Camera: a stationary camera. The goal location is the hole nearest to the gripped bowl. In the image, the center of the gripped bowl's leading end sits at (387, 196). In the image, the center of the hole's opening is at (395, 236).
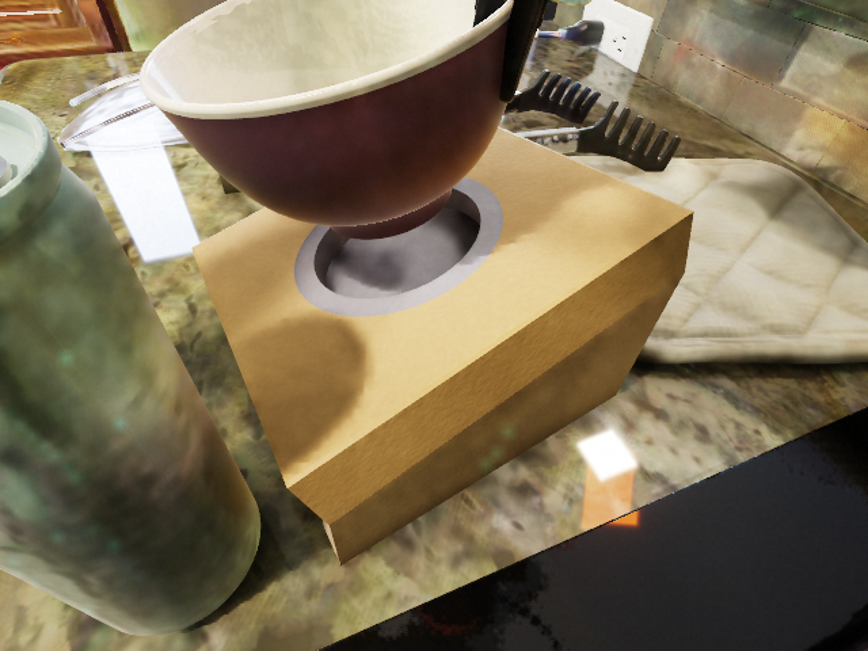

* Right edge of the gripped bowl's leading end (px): (449, 175)
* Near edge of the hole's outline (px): (415, 289)
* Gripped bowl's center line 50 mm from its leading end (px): (345, 62)
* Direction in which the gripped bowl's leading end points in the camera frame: [0.19, 0.64, 0.75]
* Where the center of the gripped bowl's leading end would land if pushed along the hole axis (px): (398, 225)
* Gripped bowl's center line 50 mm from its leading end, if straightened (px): (335, 63)
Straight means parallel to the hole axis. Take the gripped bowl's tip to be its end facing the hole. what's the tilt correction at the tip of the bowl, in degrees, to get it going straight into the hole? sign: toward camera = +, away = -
+3.1°
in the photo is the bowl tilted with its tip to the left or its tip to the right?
left
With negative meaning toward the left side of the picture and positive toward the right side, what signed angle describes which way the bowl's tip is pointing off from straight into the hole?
-3.4°
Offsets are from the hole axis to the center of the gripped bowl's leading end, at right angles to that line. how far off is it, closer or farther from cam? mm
farther, 6.5 mm
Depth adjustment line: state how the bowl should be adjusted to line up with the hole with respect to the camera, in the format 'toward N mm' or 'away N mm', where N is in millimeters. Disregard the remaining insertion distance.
toward 6.5 mm
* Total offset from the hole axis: 7.1 mm
